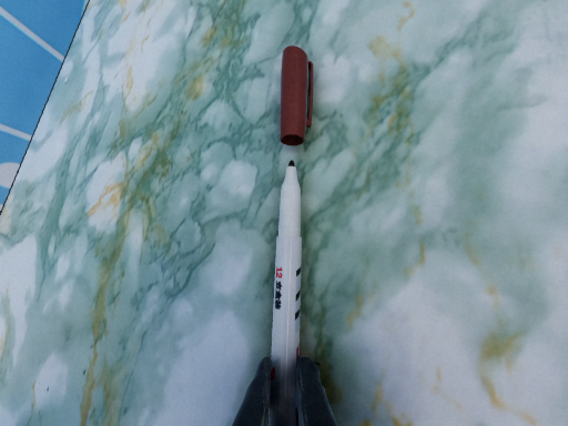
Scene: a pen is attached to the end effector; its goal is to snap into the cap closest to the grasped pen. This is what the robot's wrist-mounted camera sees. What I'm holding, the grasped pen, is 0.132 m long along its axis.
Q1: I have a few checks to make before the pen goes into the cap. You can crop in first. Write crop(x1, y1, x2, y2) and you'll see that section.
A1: crop(220, 110, 340, 230)
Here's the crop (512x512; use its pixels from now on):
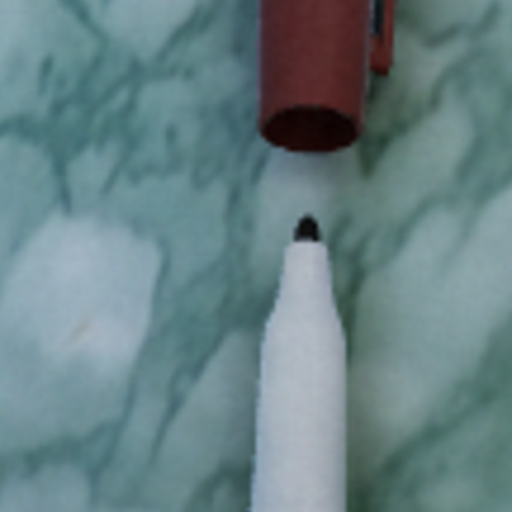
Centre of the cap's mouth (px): x=310, y=130
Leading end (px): x=308, y=215
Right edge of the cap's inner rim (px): x=357, y=132
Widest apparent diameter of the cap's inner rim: 94 px
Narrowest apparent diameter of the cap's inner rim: 44 px
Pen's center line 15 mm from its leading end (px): x=303, y=361
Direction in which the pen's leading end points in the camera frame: [0.04, -0.98, 0.18]
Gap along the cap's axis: 0.80 cm
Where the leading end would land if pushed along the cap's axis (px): x=310, y=141
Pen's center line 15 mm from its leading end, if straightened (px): x=303, y=361
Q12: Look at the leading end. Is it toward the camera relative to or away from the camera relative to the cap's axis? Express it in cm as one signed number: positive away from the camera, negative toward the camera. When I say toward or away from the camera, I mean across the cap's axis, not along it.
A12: 0.21
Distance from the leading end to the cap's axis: 0.21 cm
